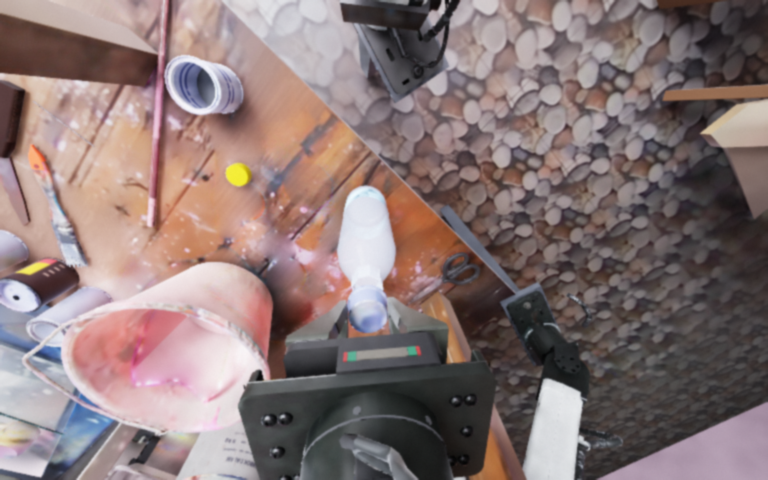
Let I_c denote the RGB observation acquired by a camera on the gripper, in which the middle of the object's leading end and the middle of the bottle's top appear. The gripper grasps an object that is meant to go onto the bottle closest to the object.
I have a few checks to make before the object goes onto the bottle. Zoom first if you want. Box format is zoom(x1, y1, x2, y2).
zoom(320, 260, 420, 360)
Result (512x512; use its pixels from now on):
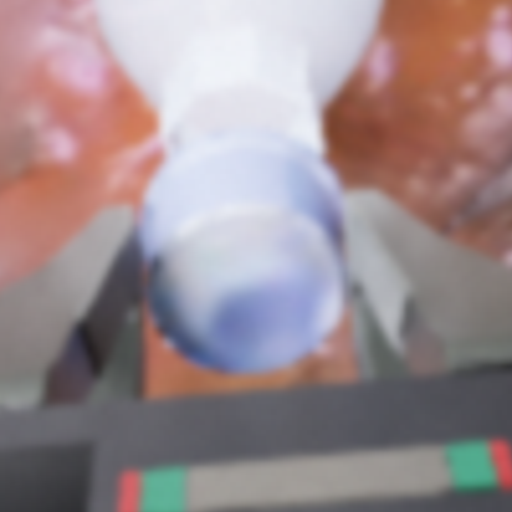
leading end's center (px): [244, 219]
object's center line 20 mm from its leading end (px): [248, 294]
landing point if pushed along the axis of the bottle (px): [243, 171]
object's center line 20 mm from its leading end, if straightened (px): [245, 306]
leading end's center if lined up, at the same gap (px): [242, 190]
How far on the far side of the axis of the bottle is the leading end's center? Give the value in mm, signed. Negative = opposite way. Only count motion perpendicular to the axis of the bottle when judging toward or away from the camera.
5.7
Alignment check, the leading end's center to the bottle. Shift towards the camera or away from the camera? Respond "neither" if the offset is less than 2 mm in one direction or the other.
towards
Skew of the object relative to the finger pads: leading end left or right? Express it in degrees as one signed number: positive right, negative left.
0.1
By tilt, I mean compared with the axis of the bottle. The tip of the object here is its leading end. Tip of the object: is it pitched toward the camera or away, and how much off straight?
Away, 6.1°
